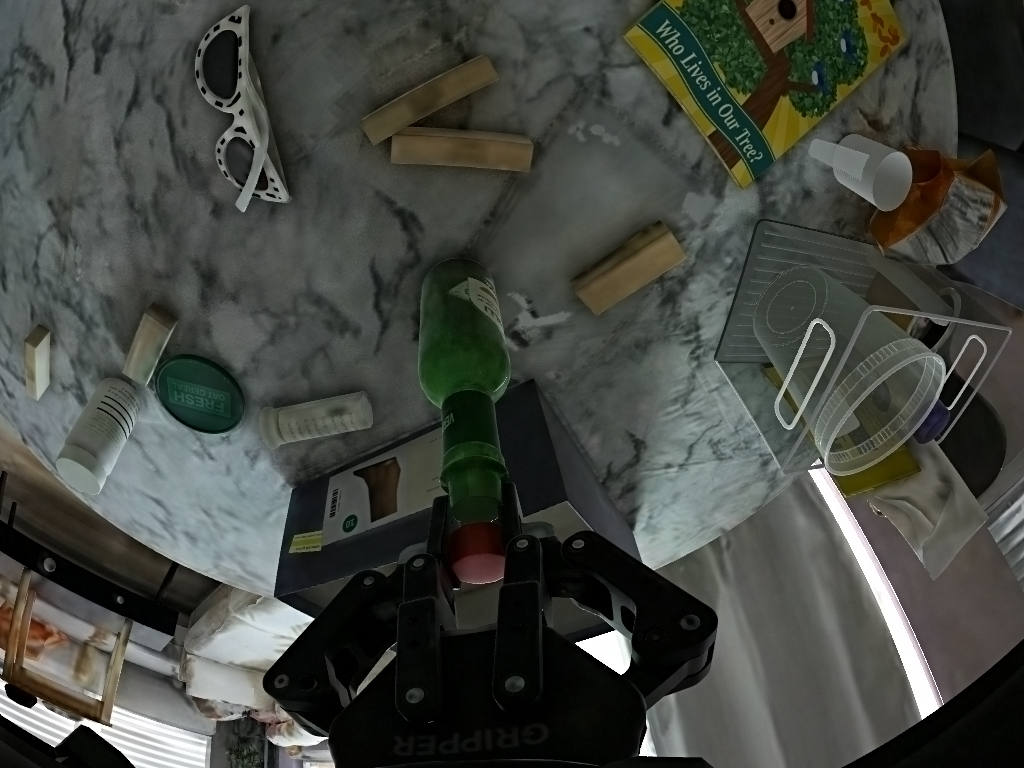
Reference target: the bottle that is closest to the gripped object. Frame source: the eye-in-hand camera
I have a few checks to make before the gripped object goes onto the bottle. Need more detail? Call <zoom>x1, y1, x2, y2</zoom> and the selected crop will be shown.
<zoom>410, 460, 550, 600</zoom>
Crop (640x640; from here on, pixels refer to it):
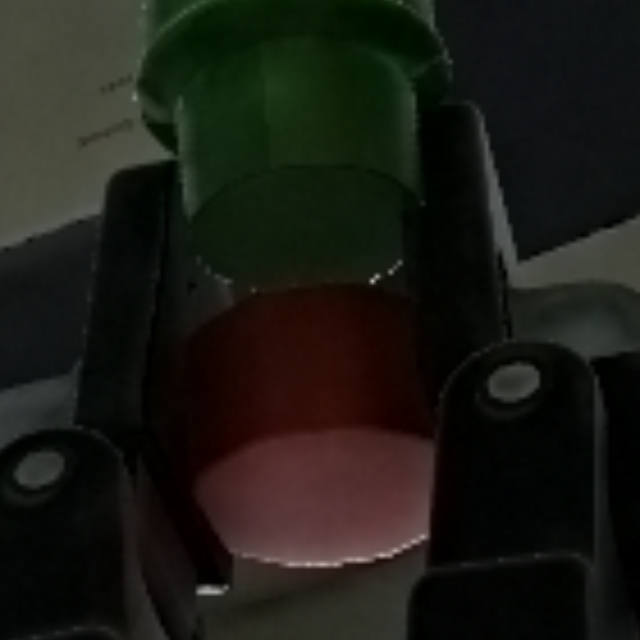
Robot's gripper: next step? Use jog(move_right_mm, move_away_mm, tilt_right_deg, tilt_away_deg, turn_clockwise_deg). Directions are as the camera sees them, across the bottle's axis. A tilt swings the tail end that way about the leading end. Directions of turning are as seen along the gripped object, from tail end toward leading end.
jog(0.1, -10.3, 1, 5, 0)
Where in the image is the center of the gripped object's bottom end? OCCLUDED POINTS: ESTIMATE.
x=318, y=360
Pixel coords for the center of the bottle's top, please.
x=307, y=233
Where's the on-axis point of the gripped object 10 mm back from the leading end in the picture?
x=326, y=456
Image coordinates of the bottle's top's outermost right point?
x=428, y=222
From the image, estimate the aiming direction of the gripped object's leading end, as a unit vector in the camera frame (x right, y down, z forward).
[-0.12, -0.59, 0.80]
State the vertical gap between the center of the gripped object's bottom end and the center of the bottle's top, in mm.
6.6
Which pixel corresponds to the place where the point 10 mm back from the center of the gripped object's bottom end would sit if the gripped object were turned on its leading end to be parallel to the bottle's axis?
x=328, y=461
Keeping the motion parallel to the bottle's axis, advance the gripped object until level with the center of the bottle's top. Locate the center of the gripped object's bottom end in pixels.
x=311, y=296
